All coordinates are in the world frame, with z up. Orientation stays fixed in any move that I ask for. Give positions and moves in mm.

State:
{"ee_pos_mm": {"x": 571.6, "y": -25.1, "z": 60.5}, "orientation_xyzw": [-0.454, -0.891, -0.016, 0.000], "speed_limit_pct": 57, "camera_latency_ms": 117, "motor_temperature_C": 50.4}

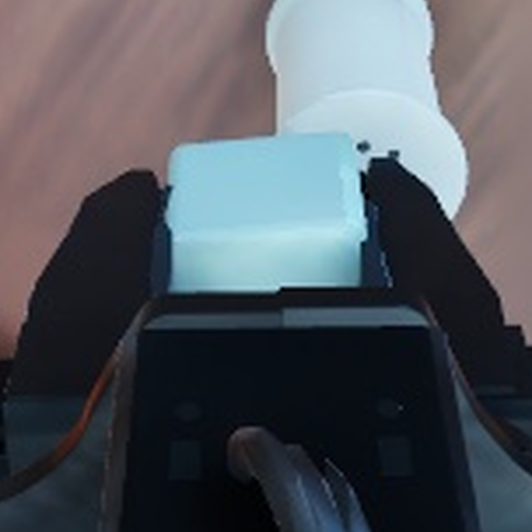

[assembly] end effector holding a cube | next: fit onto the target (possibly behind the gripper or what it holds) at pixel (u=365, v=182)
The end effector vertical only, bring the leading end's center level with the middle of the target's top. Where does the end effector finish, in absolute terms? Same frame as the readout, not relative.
{"x": 571.6, "y": -25.1, "z": 53.8}

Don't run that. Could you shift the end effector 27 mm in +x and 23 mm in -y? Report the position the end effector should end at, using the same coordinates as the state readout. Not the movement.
{"x": 598.6, "y": -48.1, "z": 60.5}
